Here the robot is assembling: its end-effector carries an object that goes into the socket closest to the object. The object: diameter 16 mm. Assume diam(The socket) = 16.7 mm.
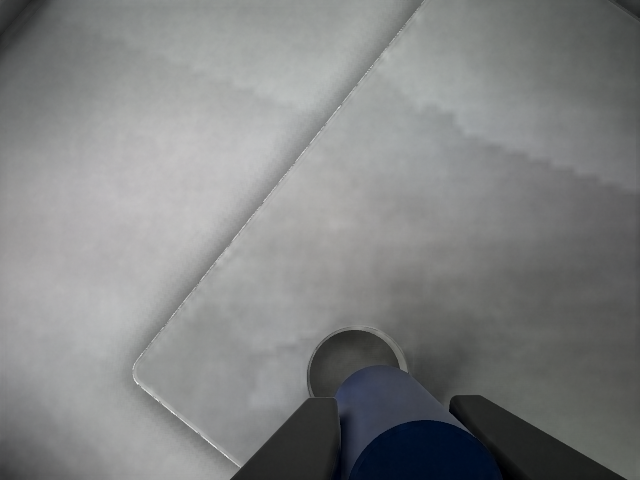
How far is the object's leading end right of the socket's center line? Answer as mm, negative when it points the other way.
3.5
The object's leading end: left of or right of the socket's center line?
Right
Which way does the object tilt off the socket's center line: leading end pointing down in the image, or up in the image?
Up
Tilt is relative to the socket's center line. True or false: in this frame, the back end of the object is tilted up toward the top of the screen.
False
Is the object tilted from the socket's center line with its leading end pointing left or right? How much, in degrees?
1 deg left
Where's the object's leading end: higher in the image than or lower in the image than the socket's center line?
Lower
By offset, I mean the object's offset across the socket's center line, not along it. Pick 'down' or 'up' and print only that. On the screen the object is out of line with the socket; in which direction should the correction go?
up
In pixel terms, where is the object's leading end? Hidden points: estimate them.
(380, 414)
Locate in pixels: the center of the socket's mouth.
(357, 377)
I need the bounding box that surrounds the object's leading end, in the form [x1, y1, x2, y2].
[331, 364, 429, 464]
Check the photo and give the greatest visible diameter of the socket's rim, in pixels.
102
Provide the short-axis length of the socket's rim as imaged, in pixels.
100
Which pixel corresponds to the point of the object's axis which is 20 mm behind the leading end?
(394, 440)
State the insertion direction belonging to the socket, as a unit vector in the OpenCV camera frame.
[0.01, 0.15, 0.99]
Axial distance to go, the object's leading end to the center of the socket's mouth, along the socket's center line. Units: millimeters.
Unclear when looking along the axis: about 0 to 6 mm. A side view would help.
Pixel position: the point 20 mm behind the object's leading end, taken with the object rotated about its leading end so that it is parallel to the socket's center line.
(390, 424)
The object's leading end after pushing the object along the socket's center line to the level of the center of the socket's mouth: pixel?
(379, 413)
